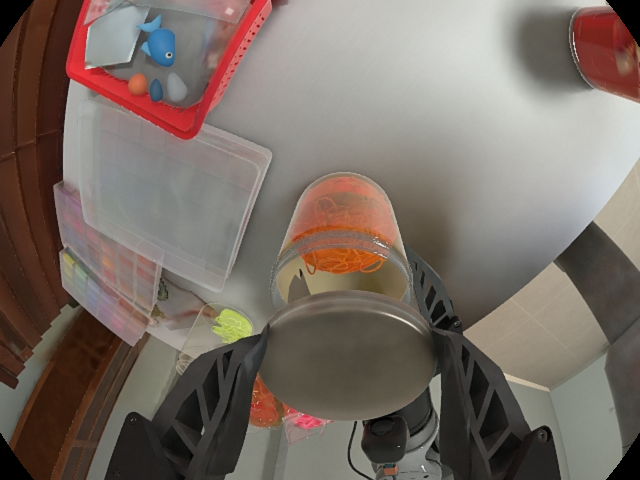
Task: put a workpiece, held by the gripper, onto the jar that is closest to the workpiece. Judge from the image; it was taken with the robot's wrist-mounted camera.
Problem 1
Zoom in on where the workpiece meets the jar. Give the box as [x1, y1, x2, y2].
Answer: [180, 190, 470, 480]
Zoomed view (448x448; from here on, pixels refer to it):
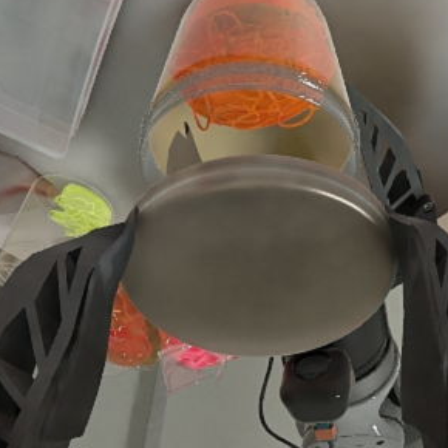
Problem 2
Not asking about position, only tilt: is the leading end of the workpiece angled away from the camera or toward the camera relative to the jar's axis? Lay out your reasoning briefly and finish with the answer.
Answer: If it were straight, the workpiece would be seen about 63° from end-on
It's seen about 48° from end-on
Its tail end leans 63 - 48 = 15° toward the camera, so its leading end points away from the camera
Answer: away
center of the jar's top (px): (248, 176)
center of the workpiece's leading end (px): (257, 267)
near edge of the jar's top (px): (249, 85)
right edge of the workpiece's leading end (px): (389, 264)
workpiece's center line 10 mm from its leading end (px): (256, 292)
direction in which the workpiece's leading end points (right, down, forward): [0.10, -0.35, 0.93]
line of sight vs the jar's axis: 50 degrees
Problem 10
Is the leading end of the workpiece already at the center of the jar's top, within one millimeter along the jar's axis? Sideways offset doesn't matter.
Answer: no
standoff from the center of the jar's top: 36.4 mm
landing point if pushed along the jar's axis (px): (259, 178)
